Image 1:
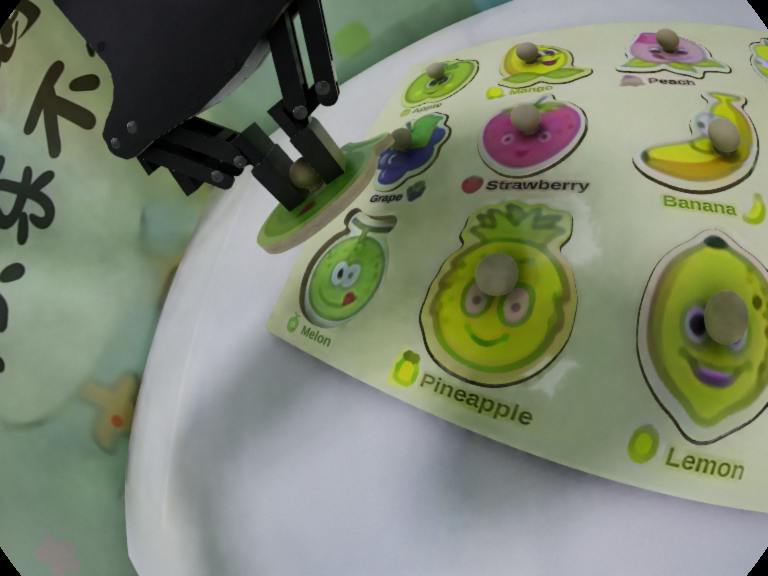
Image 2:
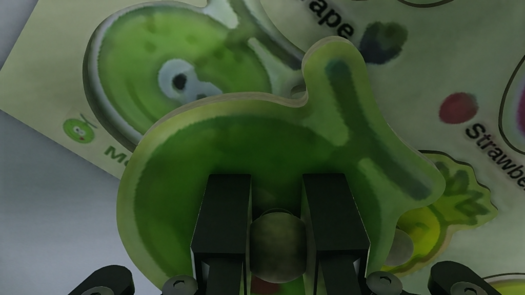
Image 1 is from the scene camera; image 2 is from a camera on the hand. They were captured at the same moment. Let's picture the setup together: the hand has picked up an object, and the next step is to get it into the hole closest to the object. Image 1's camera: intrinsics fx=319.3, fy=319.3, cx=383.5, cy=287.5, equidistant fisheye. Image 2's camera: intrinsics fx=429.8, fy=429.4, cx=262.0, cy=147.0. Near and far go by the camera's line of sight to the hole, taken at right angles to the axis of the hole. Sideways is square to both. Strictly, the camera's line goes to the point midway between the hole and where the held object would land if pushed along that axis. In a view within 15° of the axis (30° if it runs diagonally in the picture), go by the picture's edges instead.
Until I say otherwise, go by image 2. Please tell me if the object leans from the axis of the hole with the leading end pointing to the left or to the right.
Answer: left
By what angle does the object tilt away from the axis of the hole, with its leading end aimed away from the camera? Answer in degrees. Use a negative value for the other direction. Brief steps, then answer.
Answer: If it were straight, the object would be seen about 46° from end-on
It's seen about 33° from end-on
Its tail end leans 46 - 33 = 13° nearer to the camera, so its leading end points further from the camera
Answer: 13
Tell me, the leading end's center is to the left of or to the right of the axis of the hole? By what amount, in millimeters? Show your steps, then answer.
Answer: Leading end at (277, 196), hole at (199, 86)
Gap along the axis ≈ 35.4 mm
Pushed straight in, it lands at (283, 97)
Its miss has a component of 83.7 px to the right
Scale that way ≈ 3.92 px/mm
Offset = 83.7 / 3.92 = 21.4 mm
Answer: 21.4 mm right
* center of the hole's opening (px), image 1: (344, 261)
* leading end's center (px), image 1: (326, 189)
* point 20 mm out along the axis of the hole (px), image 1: (313, 238)
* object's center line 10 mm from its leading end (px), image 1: (309, 169)
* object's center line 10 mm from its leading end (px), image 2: (279, 228)
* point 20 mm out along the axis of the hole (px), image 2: (183, 134)
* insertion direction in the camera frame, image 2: [0.07, -0.63, 0.77]
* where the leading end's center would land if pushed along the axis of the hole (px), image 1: (382, 239)
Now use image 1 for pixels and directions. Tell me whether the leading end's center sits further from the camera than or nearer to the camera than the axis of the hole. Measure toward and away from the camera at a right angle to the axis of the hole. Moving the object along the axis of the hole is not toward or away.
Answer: nearer
